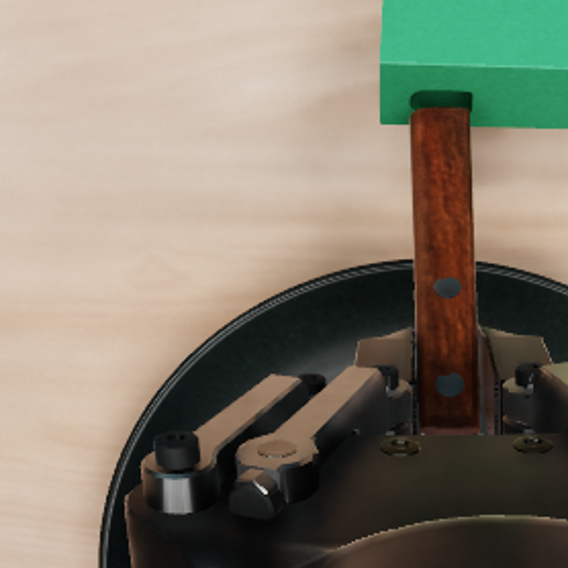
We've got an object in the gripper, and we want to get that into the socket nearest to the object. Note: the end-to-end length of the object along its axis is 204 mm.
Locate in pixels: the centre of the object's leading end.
[439, 117]
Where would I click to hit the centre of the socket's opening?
[441, 102]
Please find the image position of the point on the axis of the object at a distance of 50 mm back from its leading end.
[444, 261]
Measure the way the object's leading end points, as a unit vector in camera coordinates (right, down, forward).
[-0.03, -0.70, 0.72]
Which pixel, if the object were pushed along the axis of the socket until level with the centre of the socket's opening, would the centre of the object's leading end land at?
[439, 110]
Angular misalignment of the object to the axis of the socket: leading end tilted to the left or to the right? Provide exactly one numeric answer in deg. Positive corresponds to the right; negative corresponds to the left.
-1
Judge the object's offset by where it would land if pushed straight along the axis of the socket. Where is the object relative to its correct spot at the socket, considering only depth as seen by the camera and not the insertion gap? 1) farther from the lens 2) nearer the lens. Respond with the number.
1
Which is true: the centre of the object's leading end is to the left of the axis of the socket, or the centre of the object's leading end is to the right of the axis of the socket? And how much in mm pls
0 mm
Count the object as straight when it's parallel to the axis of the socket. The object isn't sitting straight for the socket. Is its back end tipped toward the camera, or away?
Toward
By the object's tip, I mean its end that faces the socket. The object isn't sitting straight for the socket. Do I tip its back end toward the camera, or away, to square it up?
Away
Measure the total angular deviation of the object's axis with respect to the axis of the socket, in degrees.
9 degrees
